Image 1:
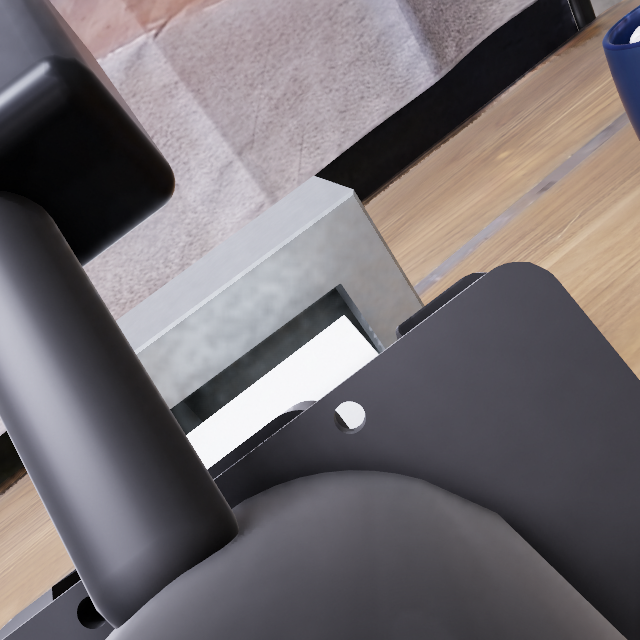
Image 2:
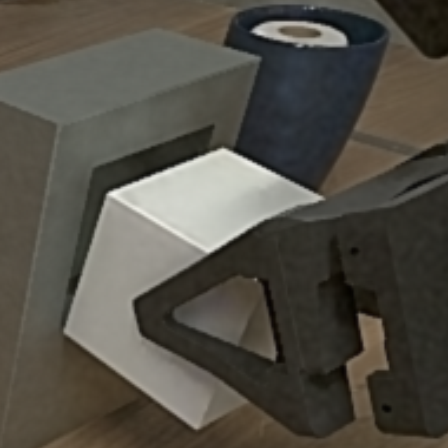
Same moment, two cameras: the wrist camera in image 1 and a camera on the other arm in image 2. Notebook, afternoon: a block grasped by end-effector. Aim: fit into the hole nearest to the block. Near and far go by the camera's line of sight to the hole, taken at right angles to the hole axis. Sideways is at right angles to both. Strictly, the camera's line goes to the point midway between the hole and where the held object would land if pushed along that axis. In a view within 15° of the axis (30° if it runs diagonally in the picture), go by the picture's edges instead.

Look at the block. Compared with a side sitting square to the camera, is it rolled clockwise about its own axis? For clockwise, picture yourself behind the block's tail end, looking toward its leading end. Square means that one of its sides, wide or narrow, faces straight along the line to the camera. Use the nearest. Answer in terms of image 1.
No

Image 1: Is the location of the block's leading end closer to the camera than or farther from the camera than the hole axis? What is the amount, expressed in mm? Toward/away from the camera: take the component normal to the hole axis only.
Farther, 3.4 mm

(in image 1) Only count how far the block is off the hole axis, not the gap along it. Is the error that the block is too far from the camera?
Yes

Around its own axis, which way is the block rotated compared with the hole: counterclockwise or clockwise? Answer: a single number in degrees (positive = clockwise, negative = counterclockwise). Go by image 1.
-1

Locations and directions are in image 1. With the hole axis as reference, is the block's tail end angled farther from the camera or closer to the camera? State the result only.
Farther
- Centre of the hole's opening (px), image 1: (313, 421)
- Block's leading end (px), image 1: (317, 438)
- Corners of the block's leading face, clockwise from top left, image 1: (178, 440), (343, 314), (433, 437), (295, 543)
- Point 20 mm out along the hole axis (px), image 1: (329, 453)
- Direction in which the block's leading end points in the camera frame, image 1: [-0.31, -0.40, 0.86]
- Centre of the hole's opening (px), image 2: (135, 228)
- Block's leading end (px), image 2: (141, 242)
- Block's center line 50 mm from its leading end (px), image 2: (251, 310)
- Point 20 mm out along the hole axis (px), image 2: (179, 249)
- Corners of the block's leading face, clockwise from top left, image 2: (106, 192), (223, 147), (169, 283), (62, 332)
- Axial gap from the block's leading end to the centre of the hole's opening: 5.1 mm
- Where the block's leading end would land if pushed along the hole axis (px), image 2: (130, 237)
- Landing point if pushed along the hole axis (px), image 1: (313, 431)
